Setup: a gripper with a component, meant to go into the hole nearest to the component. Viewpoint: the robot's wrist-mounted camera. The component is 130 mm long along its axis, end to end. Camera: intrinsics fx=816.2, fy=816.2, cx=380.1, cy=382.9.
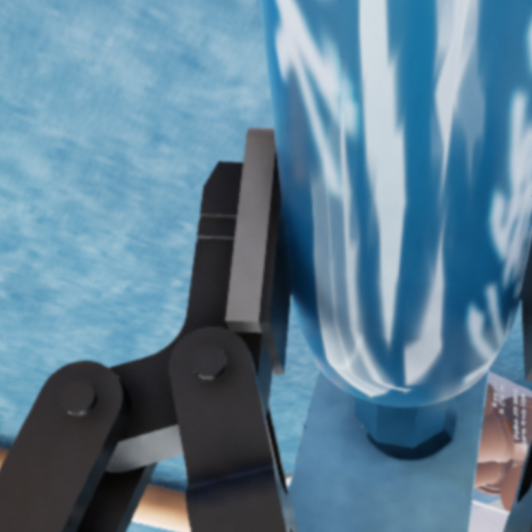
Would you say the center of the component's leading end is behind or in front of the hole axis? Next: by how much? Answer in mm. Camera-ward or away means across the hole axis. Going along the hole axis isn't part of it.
0.3 mm in front
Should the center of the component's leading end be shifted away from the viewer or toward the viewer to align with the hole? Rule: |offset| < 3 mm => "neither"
neither
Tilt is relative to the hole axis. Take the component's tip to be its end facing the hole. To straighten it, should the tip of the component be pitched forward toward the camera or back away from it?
The tip should be pitched back away from the camera.
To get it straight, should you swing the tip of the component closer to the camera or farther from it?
farther
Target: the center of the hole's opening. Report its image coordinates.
(410, 415)
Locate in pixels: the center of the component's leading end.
(401, 408)
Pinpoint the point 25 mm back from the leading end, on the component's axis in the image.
(405, 339)
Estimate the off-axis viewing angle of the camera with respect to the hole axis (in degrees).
29
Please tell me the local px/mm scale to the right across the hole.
4.3
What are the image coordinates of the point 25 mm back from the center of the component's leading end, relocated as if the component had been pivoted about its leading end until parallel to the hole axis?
(405, 347)
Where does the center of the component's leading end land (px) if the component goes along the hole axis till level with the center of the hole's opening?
(401, 416)
